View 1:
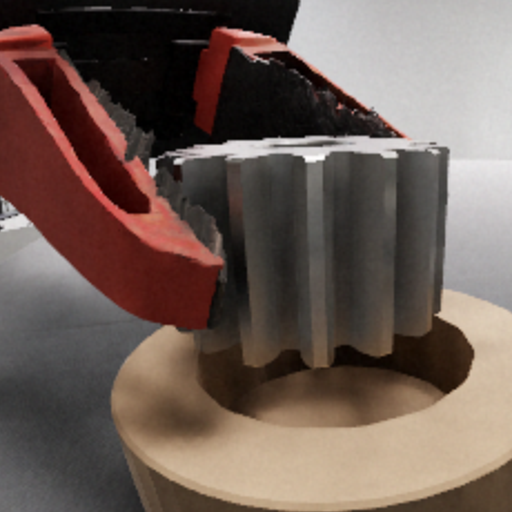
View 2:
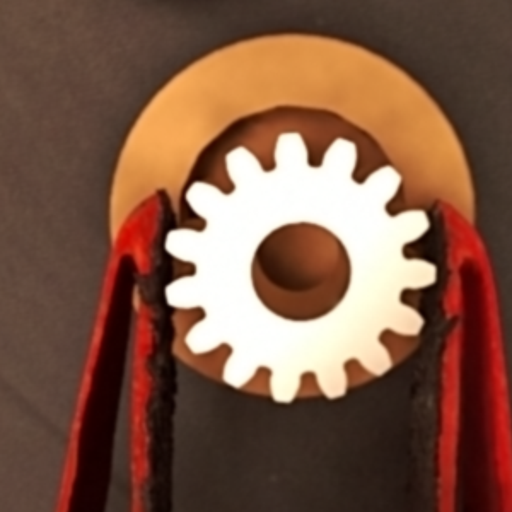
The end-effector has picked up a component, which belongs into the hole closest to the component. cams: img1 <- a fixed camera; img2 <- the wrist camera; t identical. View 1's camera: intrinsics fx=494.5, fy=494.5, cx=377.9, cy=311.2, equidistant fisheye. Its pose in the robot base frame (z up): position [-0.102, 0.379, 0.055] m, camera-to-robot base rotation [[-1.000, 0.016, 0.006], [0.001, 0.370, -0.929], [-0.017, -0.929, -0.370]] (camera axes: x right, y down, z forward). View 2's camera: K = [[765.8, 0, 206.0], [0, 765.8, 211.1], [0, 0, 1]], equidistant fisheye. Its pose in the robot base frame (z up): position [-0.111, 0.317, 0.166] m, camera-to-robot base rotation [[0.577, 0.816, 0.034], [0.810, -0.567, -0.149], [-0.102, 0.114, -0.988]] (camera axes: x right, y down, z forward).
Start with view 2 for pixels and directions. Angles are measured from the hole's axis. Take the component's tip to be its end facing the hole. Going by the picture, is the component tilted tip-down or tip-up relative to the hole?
tip-down

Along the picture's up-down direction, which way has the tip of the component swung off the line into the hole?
Downward

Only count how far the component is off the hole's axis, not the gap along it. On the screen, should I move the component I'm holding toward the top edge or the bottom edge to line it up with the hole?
top

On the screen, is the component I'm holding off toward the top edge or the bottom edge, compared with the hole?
bottom

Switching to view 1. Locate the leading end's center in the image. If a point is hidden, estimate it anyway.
(307, 304)

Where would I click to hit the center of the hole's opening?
(334, 348)

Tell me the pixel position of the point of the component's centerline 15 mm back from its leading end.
(303, 211)

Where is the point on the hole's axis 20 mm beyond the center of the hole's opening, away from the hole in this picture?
(327, 225)

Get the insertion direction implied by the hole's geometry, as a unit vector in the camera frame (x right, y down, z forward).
[0.02, 0.93, 0.37]

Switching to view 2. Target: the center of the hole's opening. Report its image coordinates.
(293, 221)

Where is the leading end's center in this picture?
(297, 250)

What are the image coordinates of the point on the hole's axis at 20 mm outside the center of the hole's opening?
(294, 236)

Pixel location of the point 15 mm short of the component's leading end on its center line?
(299, 262)

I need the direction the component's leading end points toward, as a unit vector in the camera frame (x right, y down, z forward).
[0.10, -0.08, 0.99]

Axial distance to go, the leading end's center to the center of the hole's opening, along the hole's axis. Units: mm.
6.9 mm

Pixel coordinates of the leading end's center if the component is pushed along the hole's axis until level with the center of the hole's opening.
(296, 245)

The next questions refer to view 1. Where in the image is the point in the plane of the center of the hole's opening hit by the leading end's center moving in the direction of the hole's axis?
(310, 343)
